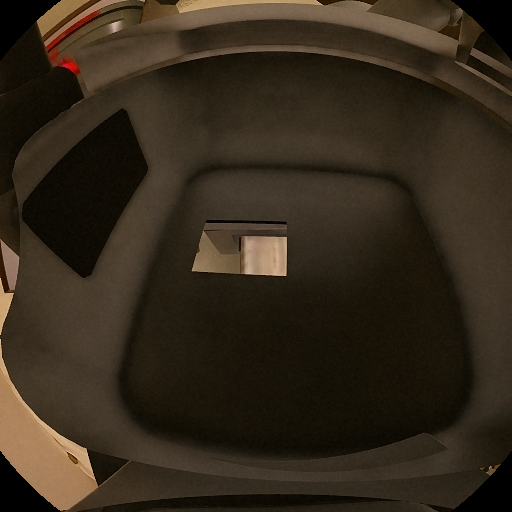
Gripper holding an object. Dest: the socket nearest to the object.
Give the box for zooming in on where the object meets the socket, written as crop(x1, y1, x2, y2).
crop(220, 170, 370, 320)
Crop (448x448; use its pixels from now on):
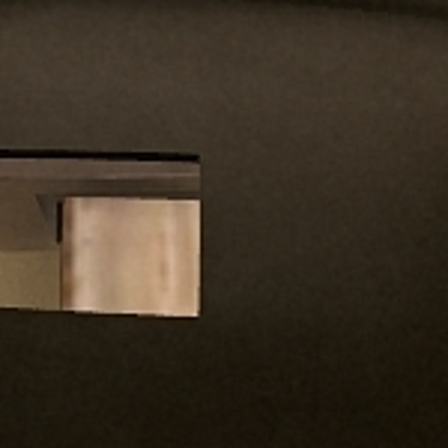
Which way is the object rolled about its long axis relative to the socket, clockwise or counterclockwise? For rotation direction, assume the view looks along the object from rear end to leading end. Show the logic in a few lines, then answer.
Across its leading end, its midline runs from (62, 224) to (249, 228)
Matched to the socket, that would run from (63, 228) to (252, 223)
So it's rolled about 8° clockwise
=> clockwise
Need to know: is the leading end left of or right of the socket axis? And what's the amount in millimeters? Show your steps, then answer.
Leading end at (158, 225), socket at (144, 219)
Gap along the axis ≈ 2.7 mm
Pushed straight in, it lands at (157, 215)
Its miss has a component of 13.6 px right
Scale that way ≈ 4.09 px/mm
Offset = 13.6 / 4.09 = 3.3 mm
=> right, 3.3 mm
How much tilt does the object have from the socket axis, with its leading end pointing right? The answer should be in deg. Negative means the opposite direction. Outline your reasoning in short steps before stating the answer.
Leading end at (158, 225)
10 mm back along its center line: (159, 265)
If it were straight, that would be at (159, 265)
The difference has a component of 0.5 px right
At about 4.22 px/mm, that's 0.5 / 4.22 = 0.1 mm
Its rear end leans asin(0.1 / 10) = 1° that way, so its leading end points left
=> -1
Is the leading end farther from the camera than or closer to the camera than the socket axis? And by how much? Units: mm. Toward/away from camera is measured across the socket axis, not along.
Hard to tell from this view: somewhere between 7.0 mm closer and 3.0 mm farther. A closer look or another angle would help.
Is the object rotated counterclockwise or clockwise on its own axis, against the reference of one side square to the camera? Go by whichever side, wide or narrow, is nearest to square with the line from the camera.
clockwise
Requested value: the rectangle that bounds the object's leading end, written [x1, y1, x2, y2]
[60, 197, 271, 248]
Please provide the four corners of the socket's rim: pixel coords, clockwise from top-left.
(33, 193), (254, 190), (233, 241), (55, 243)
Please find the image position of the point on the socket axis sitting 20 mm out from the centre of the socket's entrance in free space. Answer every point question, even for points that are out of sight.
(145, 298)
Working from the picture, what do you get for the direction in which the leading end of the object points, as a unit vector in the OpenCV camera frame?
[-0.01, -0.96, 0.28]
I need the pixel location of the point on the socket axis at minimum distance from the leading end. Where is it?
(144, 230)
